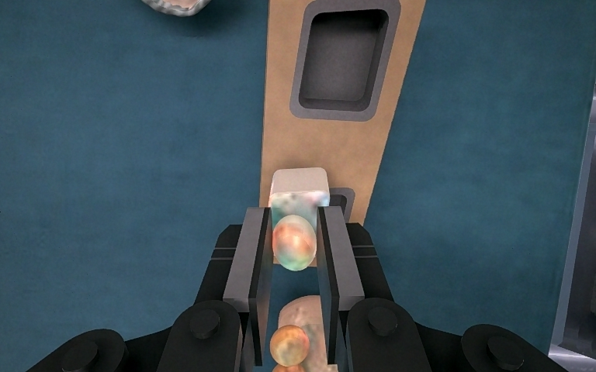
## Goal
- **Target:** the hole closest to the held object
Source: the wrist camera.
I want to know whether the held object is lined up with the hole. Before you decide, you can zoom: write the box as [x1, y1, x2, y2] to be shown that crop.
[120, 70, 390, 340]
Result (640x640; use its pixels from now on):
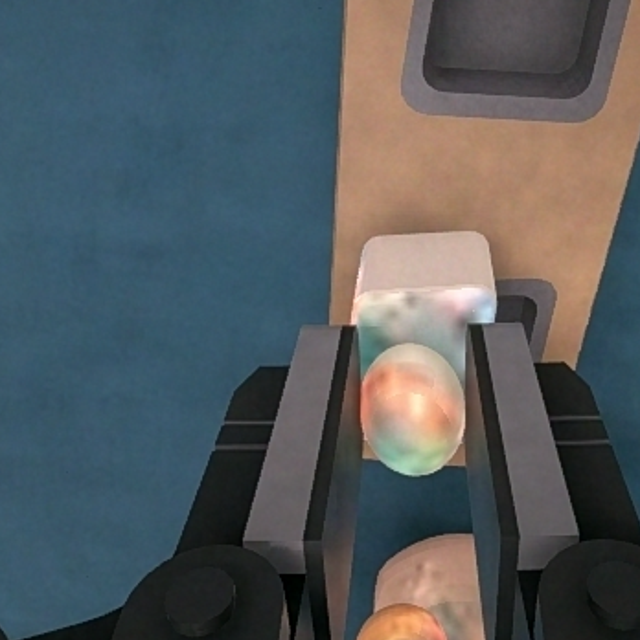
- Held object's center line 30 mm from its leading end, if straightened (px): [411, 430]
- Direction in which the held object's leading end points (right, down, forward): [0.01, -0.48, 0.88]
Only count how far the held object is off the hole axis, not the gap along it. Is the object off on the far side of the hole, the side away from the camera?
No
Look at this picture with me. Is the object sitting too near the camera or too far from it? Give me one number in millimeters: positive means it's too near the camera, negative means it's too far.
+16.3 mm
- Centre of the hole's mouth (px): [457, 363]
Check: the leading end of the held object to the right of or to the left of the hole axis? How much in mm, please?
Left, 7.2 mm
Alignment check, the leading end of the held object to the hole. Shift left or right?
Right
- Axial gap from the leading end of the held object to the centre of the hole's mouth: 3.5 mm
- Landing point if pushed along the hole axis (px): [415, 289]
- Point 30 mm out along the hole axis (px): [464, 492]
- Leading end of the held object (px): [414, 301]
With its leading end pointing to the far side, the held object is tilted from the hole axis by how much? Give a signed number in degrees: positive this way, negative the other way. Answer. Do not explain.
4
